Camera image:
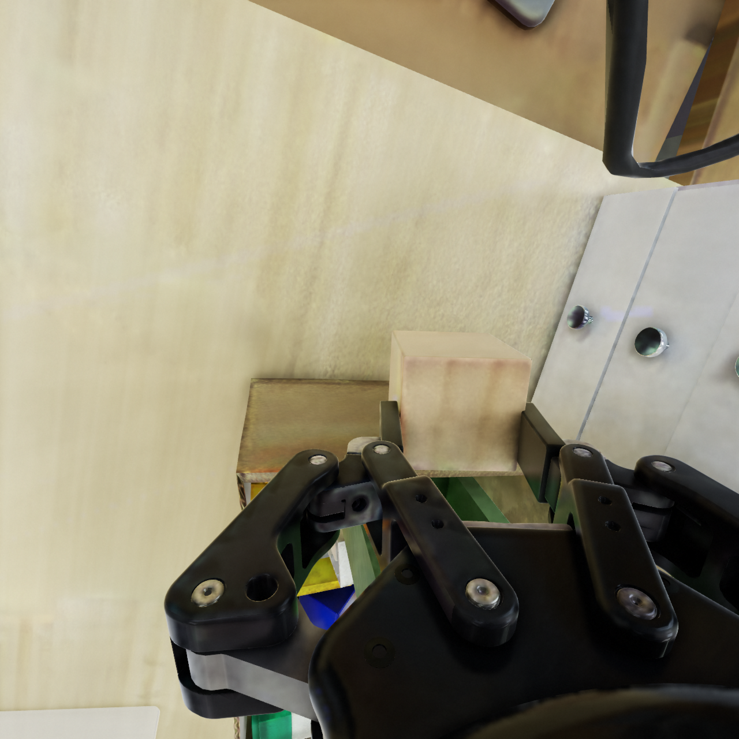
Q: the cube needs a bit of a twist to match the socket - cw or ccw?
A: ccw
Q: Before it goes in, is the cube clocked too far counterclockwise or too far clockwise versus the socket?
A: clockwise
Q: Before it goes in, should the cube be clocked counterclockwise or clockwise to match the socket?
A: counterclockwise
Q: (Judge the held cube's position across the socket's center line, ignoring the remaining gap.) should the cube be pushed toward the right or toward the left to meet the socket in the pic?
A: toward the left
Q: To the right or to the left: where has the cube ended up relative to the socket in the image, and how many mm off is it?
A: To the right, 4.7 mm
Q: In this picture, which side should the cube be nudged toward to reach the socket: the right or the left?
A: It should be nudged toward the left.
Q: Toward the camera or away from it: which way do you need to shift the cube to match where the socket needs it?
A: Away
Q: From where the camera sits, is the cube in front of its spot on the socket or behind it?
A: in front
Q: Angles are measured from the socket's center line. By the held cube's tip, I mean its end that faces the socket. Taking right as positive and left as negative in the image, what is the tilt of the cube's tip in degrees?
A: 3.3°
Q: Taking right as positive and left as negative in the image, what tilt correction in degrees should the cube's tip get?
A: -3.3°
